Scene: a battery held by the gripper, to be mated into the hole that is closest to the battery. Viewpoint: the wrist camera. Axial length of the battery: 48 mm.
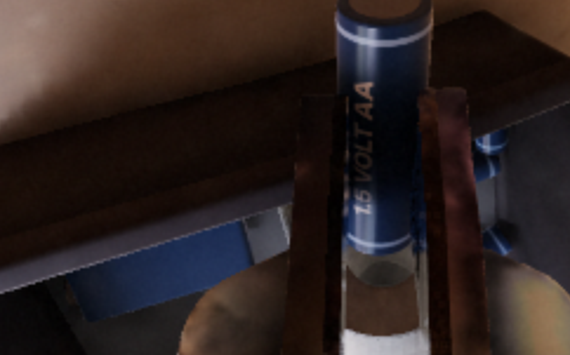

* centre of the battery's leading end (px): (377, 227)
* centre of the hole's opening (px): (382, 247)
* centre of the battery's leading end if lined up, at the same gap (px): (379, 213)
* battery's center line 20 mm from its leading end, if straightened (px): (372, 166)
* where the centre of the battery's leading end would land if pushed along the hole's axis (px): (381, 261)

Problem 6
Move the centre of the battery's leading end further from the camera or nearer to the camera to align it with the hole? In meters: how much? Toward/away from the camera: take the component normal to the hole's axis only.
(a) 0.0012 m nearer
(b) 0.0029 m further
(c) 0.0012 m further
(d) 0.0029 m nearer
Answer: b

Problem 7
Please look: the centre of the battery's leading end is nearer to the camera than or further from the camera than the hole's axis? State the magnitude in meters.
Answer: 0.0029 m nearer

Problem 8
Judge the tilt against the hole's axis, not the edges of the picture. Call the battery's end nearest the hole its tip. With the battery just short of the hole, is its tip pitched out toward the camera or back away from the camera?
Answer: Out toward the camera

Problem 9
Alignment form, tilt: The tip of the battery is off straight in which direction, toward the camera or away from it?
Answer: The tip is off straight by 13° toward the camera.

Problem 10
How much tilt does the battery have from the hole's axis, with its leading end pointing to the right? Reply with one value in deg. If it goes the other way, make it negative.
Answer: -4

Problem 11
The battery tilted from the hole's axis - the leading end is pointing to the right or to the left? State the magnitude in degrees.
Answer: 4° left
